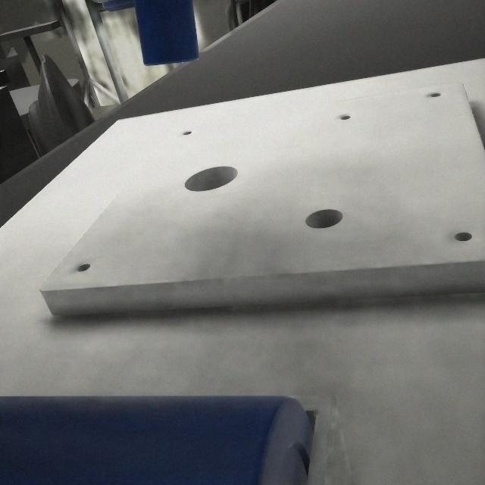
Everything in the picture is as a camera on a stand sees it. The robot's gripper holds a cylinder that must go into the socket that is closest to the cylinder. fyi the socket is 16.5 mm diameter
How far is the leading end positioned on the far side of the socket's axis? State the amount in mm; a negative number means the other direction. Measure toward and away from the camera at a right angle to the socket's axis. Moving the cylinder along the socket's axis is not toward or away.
1.7
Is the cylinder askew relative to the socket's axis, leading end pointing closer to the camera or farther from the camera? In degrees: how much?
10° closer
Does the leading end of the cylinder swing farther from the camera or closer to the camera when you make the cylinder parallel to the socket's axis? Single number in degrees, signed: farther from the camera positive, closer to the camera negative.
10
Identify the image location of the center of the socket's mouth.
[211, 178]
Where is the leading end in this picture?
[172, 62]
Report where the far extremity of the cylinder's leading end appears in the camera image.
[171, 62]
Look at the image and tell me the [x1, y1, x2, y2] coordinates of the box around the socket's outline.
[184, 166, 237, 190]
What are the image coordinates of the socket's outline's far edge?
[208, 168]
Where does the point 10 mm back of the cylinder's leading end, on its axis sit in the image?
[166, 24]
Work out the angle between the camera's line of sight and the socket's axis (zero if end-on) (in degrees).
68
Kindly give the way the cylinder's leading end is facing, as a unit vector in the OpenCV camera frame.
[0.10, 0.94, 0.33]
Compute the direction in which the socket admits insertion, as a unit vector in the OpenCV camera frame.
[0.23, 0.84, 0.49]
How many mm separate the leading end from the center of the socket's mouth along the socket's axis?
35.5 mm
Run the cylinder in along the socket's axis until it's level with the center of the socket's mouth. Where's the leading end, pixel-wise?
[205, 177]
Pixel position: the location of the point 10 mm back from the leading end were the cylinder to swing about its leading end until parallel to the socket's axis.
[161, 26]
